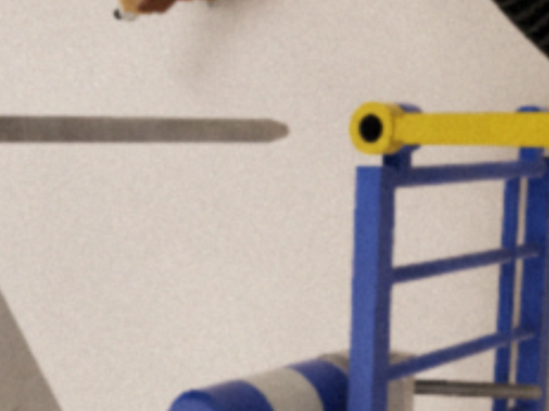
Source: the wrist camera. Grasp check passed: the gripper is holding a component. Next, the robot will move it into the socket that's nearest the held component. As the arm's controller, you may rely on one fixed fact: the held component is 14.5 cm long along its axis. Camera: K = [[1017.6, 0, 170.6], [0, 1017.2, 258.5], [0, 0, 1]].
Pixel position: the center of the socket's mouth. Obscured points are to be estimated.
[370, 128]

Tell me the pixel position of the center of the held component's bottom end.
[285, 131]

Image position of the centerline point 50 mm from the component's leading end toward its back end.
[109, 129]

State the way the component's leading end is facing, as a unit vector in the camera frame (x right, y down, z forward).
[0.86, -0.06, 0.51]

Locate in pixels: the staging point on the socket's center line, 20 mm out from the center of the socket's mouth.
[324, 128]

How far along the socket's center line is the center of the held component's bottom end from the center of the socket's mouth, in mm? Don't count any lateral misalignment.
25 mm

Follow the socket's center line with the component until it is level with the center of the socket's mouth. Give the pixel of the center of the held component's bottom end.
[342, 130]

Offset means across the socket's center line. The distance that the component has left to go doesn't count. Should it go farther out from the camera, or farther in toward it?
Farther in toward the camera, 9 mm.

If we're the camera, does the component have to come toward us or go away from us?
toward us

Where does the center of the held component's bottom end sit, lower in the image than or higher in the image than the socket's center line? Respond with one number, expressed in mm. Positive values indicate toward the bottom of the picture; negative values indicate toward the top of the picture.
0

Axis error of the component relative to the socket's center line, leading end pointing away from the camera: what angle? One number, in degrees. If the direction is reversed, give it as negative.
-14

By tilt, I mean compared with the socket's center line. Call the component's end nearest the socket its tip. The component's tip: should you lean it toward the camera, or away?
away
